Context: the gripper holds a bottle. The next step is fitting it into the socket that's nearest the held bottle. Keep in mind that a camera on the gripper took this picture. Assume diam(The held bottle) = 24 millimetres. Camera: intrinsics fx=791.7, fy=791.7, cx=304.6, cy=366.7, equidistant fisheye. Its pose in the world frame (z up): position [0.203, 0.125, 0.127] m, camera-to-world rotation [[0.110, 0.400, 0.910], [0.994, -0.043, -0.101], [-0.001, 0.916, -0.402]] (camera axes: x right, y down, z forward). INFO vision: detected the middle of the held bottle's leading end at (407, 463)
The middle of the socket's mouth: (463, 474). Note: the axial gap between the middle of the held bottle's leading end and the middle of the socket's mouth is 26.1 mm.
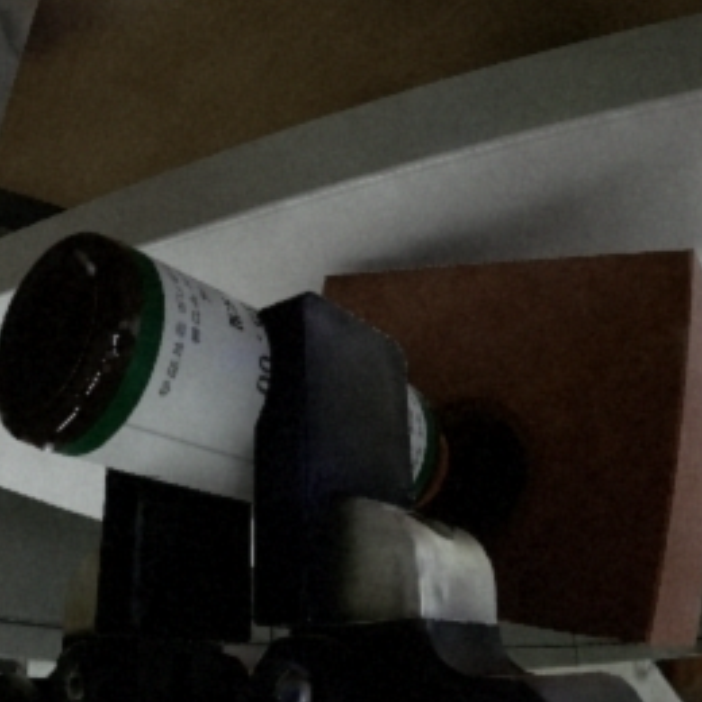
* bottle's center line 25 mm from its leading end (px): (314, 430)
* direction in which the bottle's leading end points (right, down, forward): [0.63, 0.28, 0.72]
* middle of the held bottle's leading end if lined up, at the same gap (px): (391, 442)
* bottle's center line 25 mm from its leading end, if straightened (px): (314, 424)
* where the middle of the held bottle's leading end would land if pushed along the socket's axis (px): (477, 492)

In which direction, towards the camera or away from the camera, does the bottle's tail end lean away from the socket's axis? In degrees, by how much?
1° towards

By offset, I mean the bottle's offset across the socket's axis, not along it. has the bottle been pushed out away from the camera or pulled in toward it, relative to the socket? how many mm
pulled in toward the camera, 4.8 mm

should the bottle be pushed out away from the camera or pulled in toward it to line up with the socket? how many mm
pushed out away from the camera, 4.8 mm

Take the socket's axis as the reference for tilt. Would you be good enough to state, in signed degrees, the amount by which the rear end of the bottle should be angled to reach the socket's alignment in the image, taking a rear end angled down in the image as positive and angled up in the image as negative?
-2°

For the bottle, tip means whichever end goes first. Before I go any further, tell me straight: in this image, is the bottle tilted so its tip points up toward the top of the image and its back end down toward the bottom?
Yes

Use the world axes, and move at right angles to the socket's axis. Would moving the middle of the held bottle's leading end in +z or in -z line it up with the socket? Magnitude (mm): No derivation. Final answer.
4.3 mm -z

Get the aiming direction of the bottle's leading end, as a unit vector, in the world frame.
[0.84, 0.54, -0.03]

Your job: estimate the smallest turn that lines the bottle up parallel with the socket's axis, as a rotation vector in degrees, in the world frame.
[1, -2, 0]
